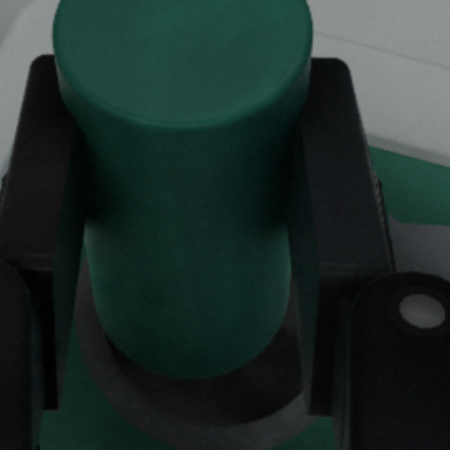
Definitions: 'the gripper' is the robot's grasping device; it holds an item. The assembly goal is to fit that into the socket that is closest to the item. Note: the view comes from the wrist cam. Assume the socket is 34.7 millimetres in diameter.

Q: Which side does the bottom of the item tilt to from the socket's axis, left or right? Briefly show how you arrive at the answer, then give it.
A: Bottom at x=191, y=286
50 mm back along its center line: x=185, y=76
If it were straight, that would be at x=227, y=116
The difference has a component of 52.4 px left
At about 8.59 px/mm, that's 52.4 / 8.59 = 6.1 mm
Its upper end leans asin(6.1 / 50) = 7° that way, so its bottom points right
Answer: Right
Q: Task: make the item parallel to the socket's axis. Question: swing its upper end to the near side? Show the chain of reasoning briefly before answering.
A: If it were straight, the item would be seen about 23° from end-on
It's seen about 28° from end-on
Its upper end leans 28 - 23 = 5° to the far side, so its bottom points to the near side
Answer: Yes
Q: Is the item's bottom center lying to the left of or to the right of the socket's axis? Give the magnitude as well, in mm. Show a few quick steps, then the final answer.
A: Bottom at x=191, y=286, socket at x=216, y=306
Gap along the axis ≈ 2.1 mm
Pushed straight in, it lands at x=190, y=291
Its miss has a component of 29.2 px left
Scale that way ≈ 6.62 px/mm
Offset = 29.2 / 6.62 = 4.4 mm
Answer: 4.4 mm left
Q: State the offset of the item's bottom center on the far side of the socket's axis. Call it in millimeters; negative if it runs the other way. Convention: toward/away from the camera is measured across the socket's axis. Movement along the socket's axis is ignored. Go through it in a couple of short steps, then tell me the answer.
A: Bottom at x=191, y=286, socket at x=216, y=306
Gap along the axis ≈ 2.1 mm
Pushed straight in, it lands at x=190, y=291
Its miss has a component of 7.1 px to the far side
Scale that way ≈ 6.34 px/mm
Offset = 7.1 / 6.34 = 1.1 mm
Answer: 1.1
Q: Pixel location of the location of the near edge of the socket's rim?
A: x=189, y=421
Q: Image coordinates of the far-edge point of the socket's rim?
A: x=240, y=204
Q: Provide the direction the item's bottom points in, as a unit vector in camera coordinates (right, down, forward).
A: [0.03, 0.70, 0.71]
